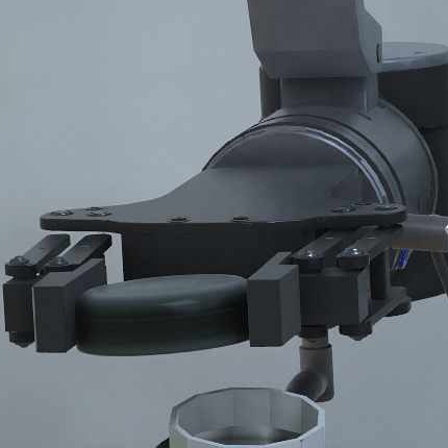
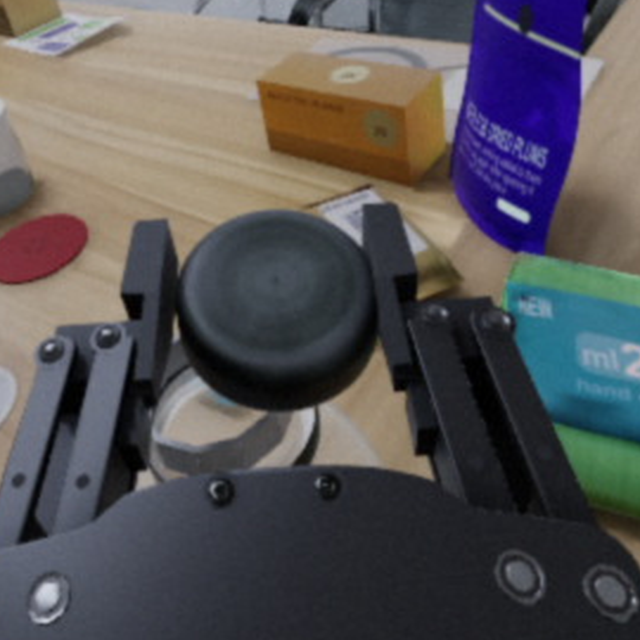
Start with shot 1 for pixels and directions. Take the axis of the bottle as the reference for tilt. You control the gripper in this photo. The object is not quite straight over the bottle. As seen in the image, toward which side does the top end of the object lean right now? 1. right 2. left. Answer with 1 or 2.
2
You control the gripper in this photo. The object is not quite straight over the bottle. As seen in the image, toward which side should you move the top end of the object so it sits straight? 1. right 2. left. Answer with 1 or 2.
1
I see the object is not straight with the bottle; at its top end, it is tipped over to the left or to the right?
It is tipped to the left.
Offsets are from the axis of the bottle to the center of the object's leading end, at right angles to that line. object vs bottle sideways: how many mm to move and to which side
17.4 mm, right
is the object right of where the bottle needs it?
no
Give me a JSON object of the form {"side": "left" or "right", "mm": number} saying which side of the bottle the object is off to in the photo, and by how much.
{"side": "left", "mm": 17.4}
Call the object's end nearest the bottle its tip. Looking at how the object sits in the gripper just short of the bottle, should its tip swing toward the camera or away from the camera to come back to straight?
Its tip should swing 14° away from the camera.
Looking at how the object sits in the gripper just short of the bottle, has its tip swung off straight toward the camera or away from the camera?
Its tip has swung 14° toward the camera.
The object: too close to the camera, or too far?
Too far
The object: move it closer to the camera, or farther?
Closer
